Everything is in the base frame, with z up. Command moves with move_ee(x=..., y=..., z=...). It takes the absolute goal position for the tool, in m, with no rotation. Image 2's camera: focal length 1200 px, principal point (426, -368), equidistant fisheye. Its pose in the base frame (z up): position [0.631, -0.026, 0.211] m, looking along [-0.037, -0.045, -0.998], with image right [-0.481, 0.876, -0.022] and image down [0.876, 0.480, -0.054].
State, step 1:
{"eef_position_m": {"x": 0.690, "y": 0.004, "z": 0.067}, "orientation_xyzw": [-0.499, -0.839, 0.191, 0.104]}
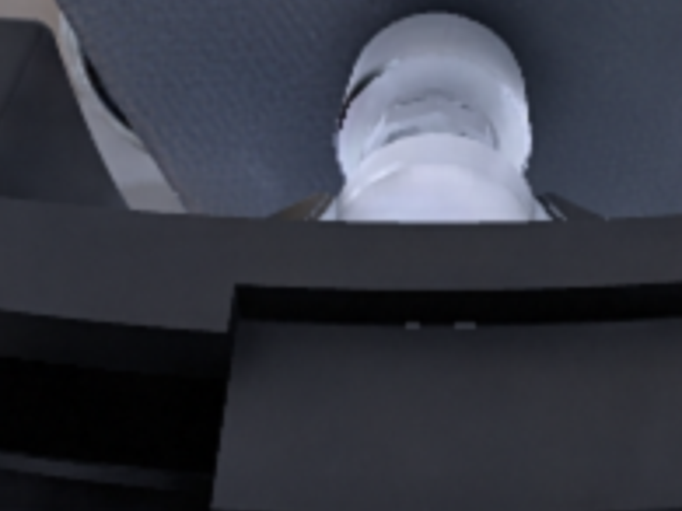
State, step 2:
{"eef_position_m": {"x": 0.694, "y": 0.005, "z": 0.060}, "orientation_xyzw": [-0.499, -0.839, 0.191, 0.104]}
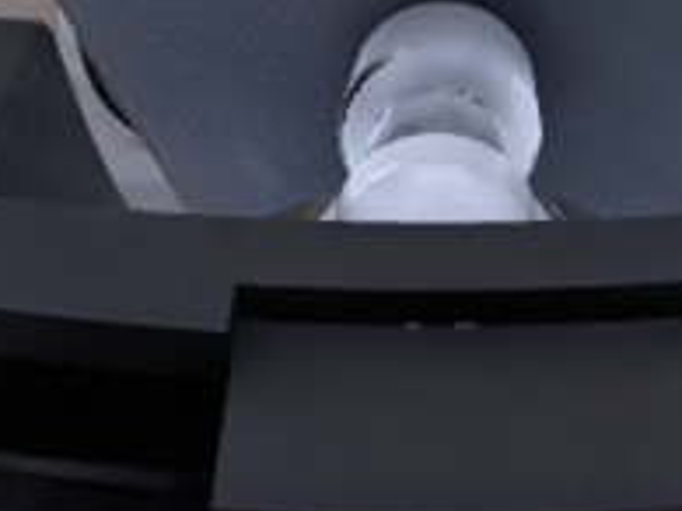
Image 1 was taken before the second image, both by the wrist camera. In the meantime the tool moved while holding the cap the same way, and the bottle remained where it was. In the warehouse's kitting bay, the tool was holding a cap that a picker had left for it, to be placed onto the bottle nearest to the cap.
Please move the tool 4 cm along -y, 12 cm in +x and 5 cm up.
move_ee(x=0.814, y=-0.035, z=0.110)
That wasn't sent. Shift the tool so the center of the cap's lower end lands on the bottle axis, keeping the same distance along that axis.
move_ee(x=0.693, y=0.004, z=0.060)
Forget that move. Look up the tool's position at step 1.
{"x": 0.690, "y": 0.004, "z": 0.067}
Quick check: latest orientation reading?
[-0.499, -0.839, 0.191, 0.104]
